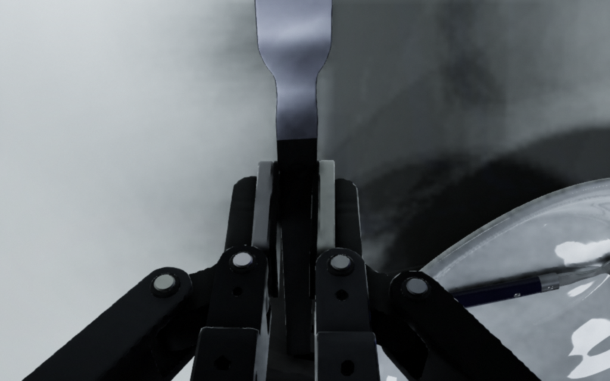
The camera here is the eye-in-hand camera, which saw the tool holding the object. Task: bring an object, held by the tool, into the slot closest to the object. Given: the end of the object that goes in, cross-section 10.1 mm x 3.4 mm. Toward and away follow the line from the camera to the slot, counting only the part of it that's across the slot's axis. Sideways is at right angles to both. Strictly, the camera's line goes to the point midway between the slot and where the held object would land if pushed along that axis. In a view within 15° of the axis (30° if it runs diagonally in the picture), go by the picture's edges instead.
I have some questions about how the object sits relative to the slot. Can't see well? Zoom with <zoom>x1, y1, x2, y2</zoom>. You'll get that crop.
<zoom>260, 281, 360, 381</zoom>
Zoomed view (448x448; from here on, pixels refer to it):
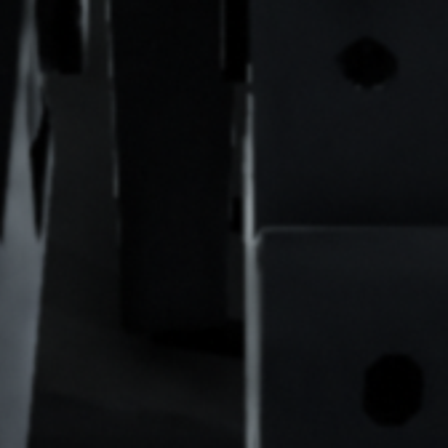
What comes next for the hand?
Tilt the object's rear end 14° right and 6° farther from the camera, pivoting on its leading end. Turn it 8° clockwise, as seen from its rear end. Shift the object 3.1 mm right and 2.0 mm farther from the camera. Then guide it straight in.
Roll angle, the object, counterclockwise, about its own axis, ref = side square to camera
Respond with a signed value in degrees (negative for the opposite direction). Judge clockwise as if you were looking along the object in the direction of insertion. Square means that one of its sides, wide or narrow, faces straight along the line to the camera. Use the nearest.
5
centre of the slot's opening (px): [206, 333]
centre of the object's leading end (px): [173, 325]
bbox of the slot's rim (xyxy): [150, 304, 261, 362]
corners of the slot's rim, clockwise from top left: [152, 304], [261, 324], [260, 362], [150, 343]
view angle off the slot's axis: 35°
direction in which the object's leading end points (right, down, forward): [0.00, 0.75, 0.67]
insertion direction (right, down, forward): [-0.26, 0.73, 0.64]
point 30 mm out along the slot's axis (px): [296, 151]
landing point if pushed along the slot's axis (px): [169, 334]
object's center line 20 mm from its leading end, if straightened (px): [230, 205]
